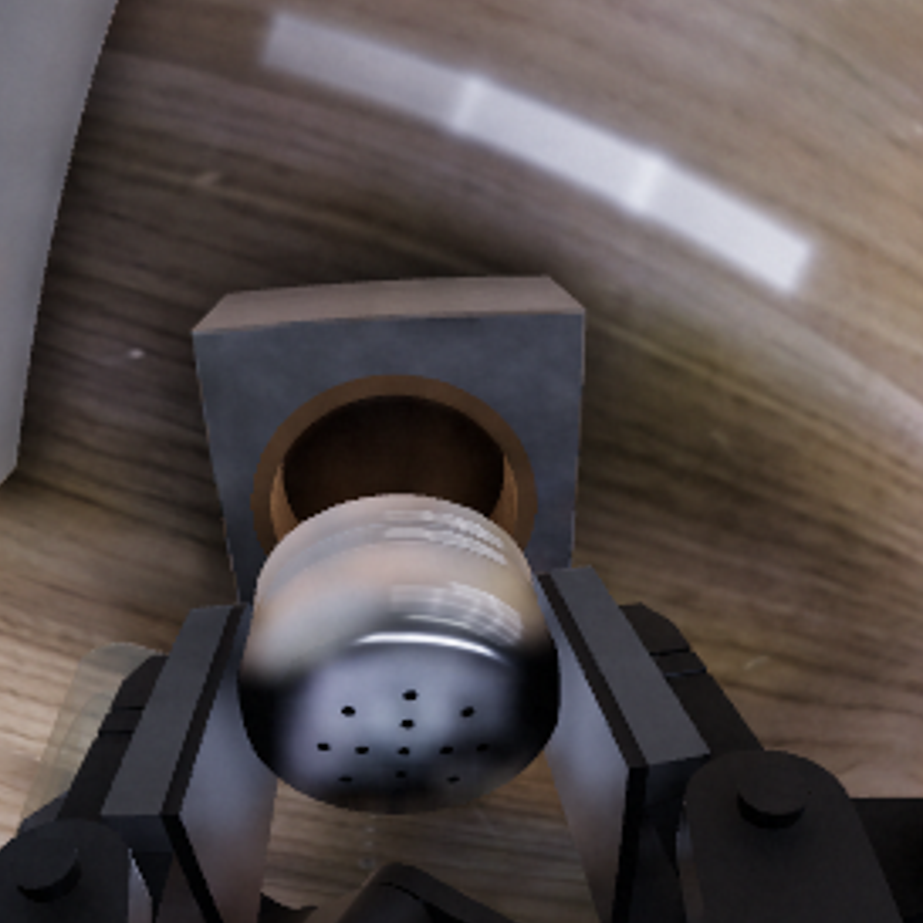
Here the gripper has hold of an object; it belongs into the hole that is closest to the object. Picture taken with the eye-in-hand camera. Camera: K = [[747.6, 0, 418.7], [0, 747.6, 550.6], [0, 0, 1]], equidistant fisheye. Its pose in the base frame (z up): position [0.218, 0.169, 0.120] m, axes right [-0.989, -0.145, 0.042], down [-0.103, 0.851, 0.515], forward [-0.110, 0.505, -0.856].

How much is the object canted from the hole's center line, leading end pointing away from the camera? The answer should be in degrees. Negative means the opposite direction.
-7
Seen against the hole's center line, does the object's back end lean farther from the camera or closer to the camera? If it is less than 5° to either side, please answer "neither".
farther
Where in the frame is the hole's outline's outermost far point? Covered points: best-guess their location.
(397, 612)
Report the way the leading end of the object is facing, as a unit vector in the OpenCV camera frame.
[-0.07, -0.62, 0.79]
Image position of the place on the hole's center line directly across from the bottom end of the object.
(396, 599)
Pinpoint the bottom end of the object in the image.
(395, 611)
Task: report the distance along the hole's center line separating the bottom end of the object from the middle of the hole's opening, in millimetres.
22 mm
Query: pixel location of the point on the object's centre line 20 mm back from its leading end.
(404, 745)
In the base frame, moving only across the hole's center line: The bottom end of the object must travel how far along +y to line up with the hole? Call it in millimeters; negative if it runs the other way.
-2
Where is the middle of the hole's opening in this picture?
(394, 512)
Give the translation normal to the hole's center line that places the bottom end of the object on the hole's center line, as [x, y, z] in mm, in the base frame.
[0.0, -1.7, 0.0]
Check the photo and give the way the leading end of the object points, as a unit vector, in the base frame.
[0.04, -0.12, -0.99]
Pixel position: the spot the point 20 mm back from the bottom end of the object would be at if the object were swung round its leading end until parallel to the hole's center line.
(398, 729)
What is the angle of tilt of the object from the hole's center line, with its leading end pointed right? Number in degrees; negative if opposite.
-1
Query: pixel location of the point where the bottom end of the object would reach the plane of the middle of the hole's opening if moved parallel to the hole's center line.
(393, 522)
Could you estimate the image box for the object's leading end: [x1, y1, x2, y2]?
[255, 494, 533, 701]
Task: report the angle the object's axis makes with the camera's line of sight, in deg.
43°
